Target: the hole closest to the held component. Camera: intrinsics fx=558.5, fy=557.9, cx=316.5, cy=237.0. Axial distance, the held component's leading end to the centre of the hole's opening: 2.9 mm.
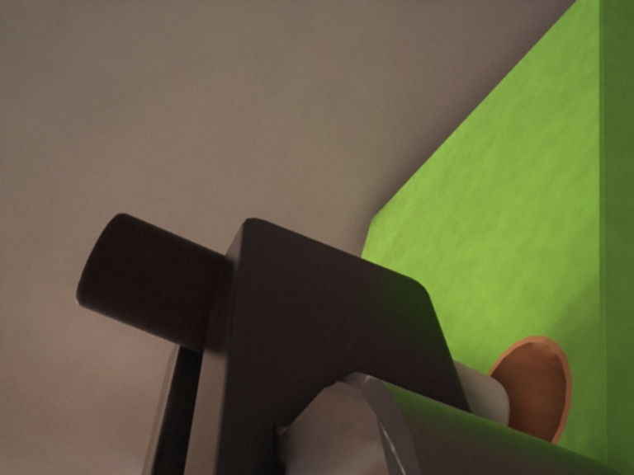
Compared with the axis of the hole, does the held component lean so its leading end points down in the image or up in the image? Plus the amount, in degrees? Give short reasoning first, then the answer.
Leading end at [482, 423]
30 mm back along its center line: [238, 312]
If it were straight, that would be at [235, 317]
The difference has a component of 6.0 px up in the image
At about 9.97 px/mm, that's 6.0 / 9.97 = 0.6 mm
Its tail end leans asin(0.6 / 30) = 1° that way, so its leading end points down in the image
Answer: 1° down
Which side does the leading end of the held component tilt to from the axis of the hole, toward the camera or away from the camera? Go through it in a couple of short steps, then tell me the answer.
Leading end at [482, 423]
30 mm back along its center line: [238, 312]
If it were straight, that would be at [235, 317]
The difference has a component of 1.0 px toward the camera
At about 0.91 px/mm, that's 1.0 / 0.91 = 1.1 mm
Its tail end leans asin(1.1 / 30) = 2° that way, so its leading end points away from the camera
Answer: Away
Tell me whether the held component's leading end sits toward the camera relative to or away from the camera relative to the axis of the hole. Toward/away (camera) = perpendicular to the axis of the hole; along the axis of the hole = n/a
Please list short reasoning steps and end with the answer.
Leading end at [482, 423], hole at [516, 406]
Gap along the axis ≈ 2.9 mm
Pushed straight in, it lands at [504, 432]
Its miss has a component of 3.3 px away from the camera
Scale that way ≈ 5.34 px/mm
Offset = 3.3 / 5.34 = 0.6 mm
Answer: Away
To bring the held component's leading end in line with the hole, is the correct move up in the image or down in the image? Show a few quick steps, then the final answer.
Leading end at [482, 423], hole at [516, 406]
Gap along the axis ≈ 2.9 mm
Pushed straight in, it lands at [504, 432]
Its miss has a component of 29.3 px down in the image
Scale that way ≈ 9.04 px/mm
Offset = 29.3 / 9.04 = 3.2 mm
Answer: Up
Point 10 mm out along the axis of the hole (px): [440, 372]
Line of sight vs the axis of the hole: 57°
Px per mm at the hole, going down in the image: 9.0
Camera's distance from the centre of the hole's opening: 6.9 cm
